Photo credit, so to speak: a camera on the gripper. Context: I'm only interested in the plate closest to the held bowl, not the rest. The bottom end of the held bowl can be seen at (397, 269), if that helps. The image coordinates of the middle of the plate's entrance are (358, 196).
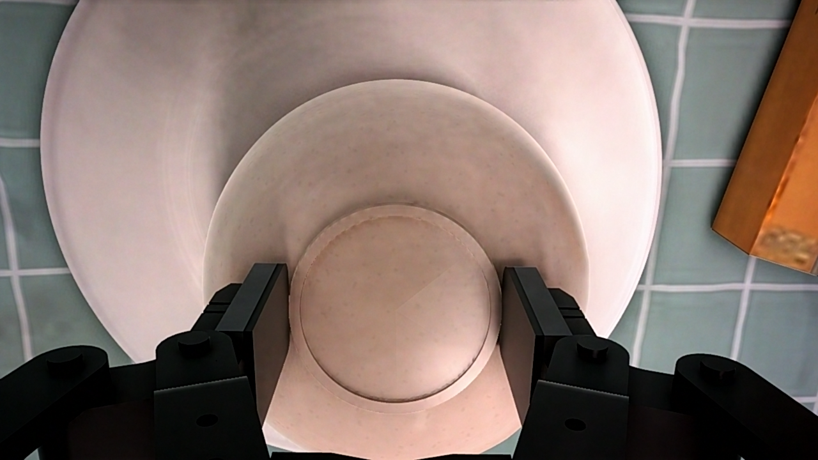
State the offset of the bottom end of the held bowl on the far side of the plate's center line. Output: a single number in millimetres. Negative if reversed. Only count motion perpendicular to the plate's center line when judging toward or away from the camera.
17
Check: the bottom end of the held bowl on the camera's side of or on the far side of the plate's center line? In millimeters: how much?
Far side, 17 mm
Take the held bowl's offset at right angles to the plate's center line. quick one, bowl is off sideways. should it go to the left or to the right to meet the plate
to the left
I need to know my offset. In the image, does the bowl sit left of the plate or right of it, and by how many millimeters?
Right of it, 14 mm
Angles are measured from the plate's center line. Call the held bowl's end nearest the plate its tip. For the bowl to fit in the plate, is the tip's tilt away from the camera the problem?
Yes
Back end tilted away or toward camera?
toward
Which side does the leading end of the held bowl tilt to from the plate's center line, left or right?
Right
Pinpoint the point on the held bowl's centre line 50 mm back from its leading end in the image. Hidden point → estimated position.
(395, 304)
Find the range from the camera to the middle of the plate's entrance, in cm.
22.6 cm
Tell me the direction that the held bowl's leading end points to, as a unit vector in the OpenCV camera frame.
[-0.01, -0.11, 0.99]
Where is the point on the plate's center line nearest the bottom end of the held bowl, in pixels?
(354, 215)
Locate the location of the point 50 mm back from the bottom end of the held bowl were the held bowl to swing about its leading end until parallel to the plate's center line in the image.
(398, 345)
